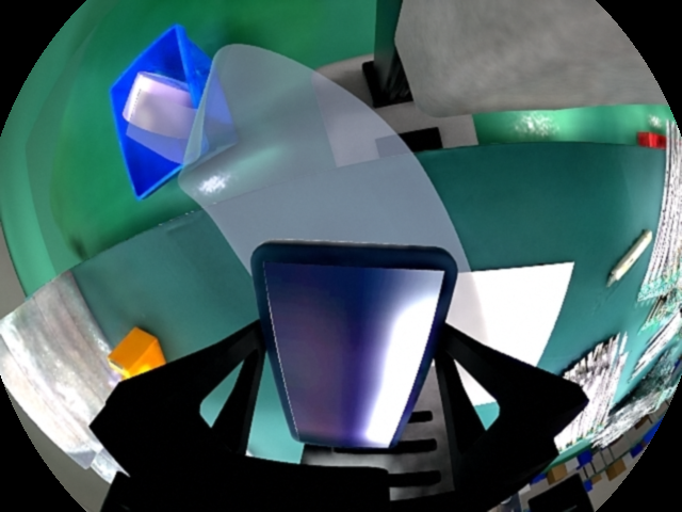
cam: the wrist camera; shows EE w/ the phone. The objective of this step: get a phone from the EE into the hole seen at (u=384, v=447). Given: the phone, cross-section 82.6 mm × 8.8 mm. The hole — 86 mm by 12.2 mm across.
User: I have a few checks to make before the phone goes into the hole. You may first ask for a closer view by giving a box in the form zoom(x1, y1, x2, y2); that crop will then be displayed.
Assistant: zoom(180, 180, 470, 470)
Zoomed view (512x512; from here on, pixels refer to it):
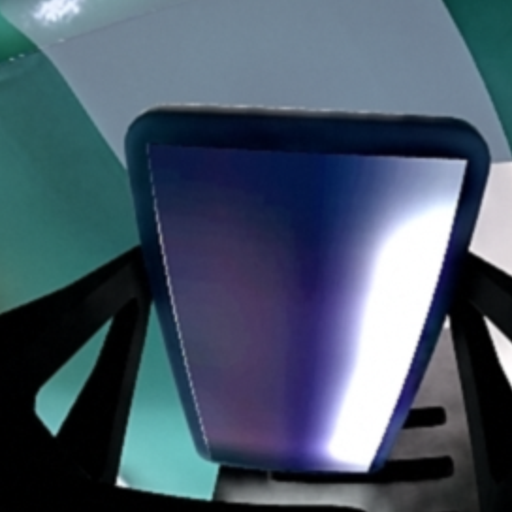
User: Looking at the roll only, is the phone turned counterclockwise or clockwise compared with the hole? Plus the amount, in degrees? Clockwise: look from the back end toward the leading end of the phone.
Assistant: 1° counterclockwise
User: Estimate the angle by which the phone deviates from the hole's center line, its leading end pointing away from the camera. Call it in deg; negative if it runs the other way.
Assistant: +1
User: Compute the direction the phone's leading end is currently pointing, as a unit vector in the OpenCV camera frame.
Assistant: [-0.01, 0.91, 0.40]
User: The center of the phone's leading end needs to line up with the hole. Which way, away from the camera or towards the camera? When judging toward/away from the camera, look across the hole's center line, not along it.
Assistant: Towards
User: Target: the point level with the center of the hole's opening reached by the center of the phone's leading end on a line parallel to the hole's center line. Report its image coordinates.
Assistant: (289, 469)
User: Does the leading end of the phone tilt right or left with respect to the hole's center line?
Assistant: Left
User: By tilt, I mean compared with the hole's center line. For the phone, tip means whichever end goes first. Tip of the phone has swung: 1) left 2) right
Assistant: 1
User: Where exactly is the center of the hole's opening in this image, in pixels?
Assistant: (361, 472)
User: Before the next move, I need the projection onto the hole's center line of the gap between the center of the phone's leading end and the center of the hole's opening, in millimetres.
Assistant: 4.0
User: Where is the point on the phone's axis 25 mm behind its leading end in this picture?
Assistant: (290, 444)
